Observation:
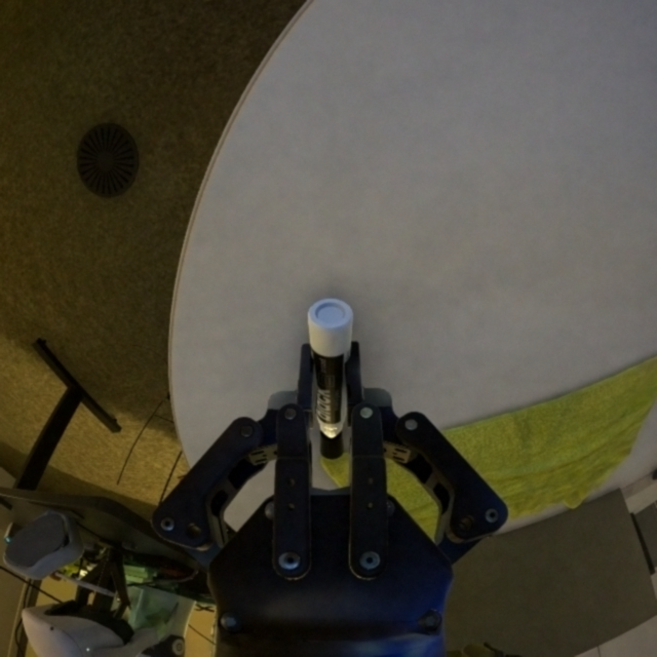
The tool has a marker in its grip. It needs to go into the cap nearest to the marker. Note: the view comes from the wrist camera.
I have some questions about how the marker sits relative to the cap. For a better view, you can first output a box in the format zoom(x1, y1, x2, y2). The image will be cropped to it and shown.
zoom(280, 380, 390, 490)
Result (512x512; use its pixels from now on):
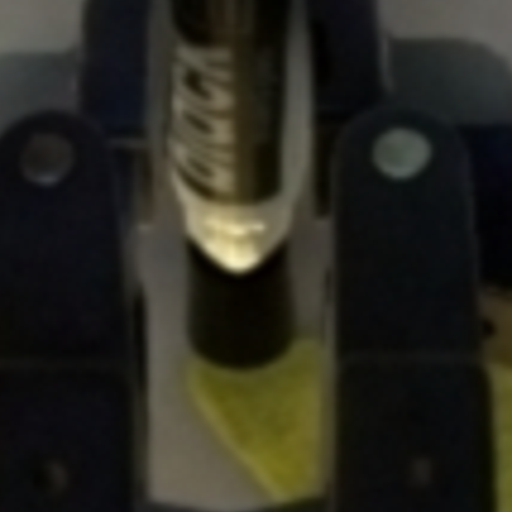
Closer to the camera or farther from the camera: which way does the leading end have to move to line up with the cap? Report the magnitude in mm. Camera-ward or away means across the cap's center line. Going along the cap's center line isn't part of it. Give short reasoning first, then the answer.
Leading end at [238, 243], cap at [237, 243]
Gap along the axis ≈ 5.7 mm
Pushed straight in, it lands at [239, 265]
Its miss has a component of 22.6 px closer to the camera
Scale that way ≈ 5.54 px/mm
Offset = 22.6 / 5.54 = 4.1 mm
=> 4.1 mm farther
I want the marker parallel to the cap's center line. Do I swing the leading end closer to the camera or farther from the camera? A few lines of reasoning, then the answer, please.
If it were straight, the marker would be seen about 35° from end-on
It's seen about 26° from end-on
Its rear end leans 35 - 26 = 9° closer to the camera, so its leading end points farther from the camera
=> closer
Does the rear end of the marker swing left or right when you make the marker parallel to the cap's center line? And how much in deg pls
1° left
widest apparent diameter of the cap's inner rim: 100 px
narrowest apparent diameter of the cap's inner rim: 80 px
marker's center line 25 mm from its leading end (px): [237, 160]
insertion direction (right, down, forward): [0.03, 0.79, 0.61]
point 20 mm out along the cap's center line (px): [233, 160]
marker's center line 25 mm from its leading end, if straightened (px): [233, 135]
